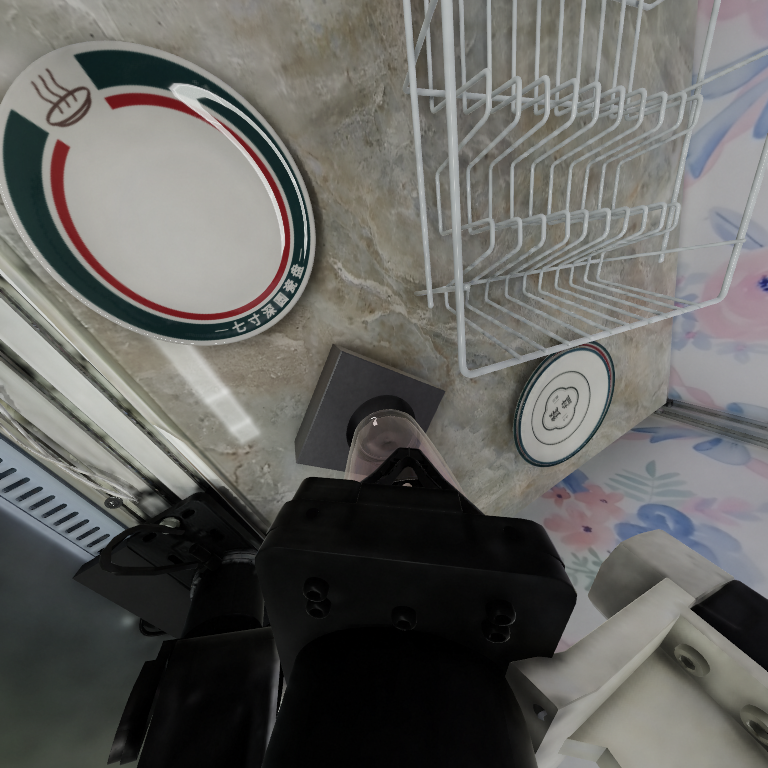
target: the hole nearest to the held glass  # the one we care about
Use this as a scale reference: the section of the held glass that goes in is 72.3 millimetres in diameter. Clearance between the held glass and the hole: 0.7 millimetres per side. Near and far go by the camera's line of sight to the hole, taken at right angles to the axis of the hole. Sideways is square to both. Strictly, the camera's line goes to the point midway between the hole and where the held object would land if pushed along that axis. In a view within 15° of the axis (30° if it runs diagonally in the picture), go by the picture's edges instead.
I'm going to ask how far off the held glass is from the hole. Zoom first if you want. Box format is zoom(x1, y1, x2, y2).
zoom(300, 320, 470, 490)
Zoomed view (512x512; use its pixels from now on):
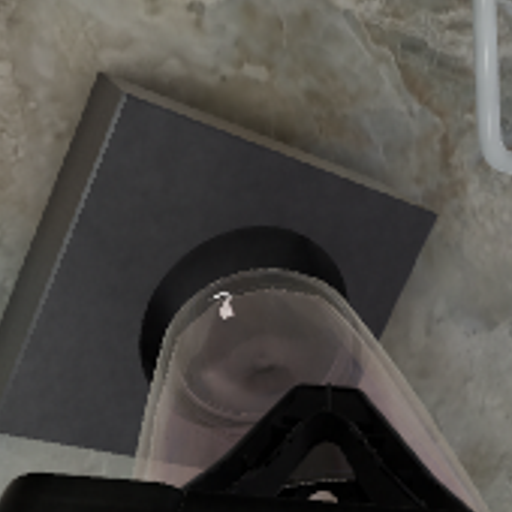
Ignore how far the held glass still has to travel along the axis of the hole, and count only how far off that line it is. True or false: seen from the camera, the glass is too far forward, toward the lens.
True
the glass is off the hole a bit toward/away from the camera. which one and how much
toward, 4.3 mm
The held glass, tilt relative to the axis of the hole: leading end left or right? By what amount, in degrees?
right, 16°
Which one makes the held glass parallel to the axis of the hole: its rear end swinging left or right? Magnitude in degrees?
right, 16°
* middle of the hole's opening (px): x=248, y=330
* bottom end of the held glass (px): x=261, y=351
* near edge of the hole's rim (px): x=188, y=251
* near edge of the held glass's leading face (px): x=208, y=282
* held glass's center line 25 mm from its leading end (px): x=272, y=406
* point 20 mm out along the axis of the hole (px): x=270, y=359
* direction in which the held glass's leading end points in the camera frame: [-0.12, -0.44, 0.89]
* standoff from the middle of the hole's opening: 19.8 mm
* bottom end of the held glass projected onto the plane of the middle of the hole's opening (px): x=240, y=323
